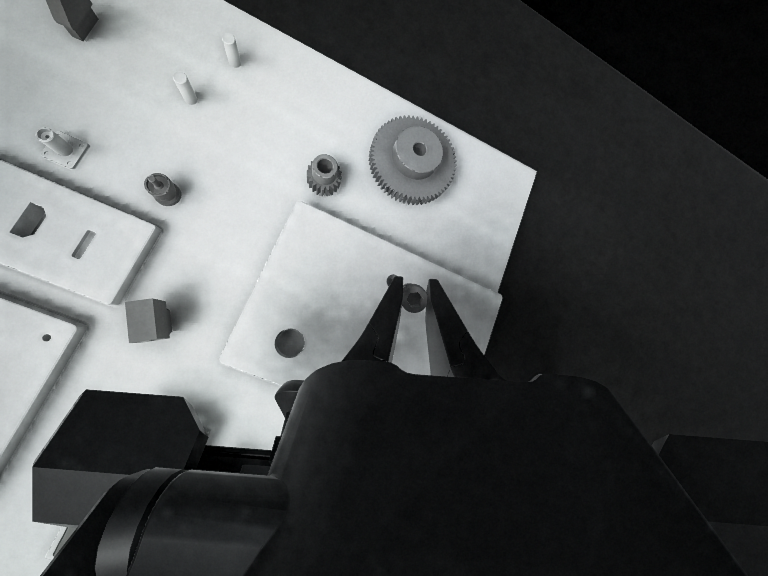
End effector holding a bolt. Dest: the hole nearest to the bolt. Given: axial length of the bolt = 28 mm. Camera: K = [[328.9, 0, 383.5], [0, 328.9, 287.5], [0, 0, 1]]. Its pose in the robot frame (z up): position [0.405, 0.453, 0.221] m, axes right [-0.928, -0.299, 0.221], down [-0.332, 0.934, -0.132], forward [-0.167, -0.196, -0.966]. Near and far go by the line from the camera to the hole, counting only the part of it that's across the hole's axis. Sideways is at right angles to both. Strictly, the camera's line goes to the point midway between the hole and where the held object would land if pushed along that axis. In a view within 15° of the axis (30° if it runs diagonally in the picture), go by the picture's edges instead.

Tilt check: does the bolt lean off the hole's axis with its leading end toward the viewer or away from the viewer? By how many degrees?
Away, 18°

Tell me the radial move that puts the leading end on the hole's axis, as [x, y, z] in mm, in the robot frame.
[3.5, -8.8, 0.0]

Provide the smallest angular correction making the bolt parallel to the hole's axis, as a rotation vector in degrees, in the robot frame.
[19, -5, 0]

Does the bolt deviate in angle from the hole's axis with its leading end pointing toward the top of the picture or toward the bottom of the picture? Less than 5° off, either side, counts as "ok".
Up

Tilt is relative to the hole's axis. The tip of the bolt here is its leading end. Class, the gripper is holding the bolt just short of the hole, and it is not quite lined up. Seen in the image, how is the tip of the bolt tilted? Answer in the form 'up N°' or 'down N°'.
up 9°

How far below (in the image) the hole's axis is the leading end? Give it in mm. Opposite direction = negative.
8.6

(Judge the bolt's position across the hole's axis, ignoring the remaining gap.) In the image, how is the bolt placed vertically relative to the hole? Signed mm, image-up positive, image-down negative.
-8.6 mm
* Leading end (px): [408, 290]
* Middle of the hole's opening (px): [393, 281]
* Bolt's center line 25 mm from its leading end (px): [413, 298]
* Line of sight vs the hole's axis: 17°
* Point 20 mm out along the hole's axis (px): [402, 276]
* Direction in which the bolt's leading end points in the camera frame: [-0.02, -0.15, 0.99]
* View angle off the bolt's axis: 11°
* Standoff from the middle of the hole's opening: 30.4 mm
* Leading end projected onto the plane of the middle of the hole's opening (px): [394, 296]
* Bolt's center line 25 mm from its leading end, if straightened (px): [424, 283]
